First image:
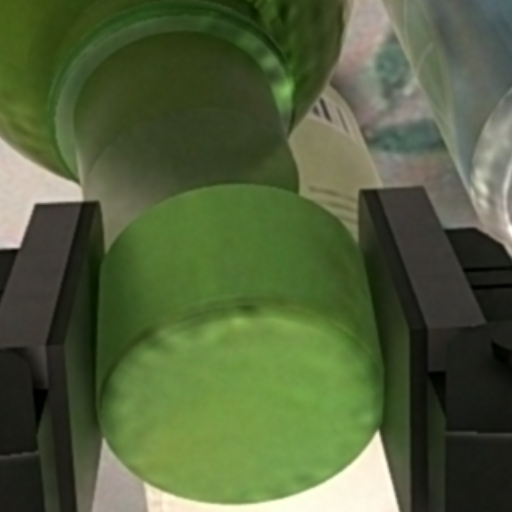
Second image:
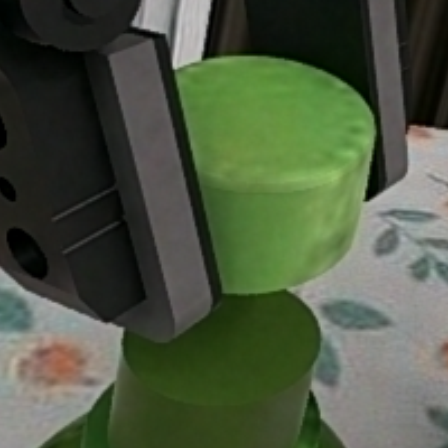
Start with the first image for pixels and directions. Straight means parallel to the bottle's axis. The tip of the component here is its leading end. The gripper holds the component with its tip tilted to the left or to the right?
The tip is tilted to the right.

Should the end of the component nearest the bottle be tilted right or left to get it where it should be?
left

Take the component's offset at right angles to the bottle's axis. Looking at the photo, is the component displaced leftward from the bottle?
No

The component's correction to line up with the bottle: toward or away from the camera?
Away

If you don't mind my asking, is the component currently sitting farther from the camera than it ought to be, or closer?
closer
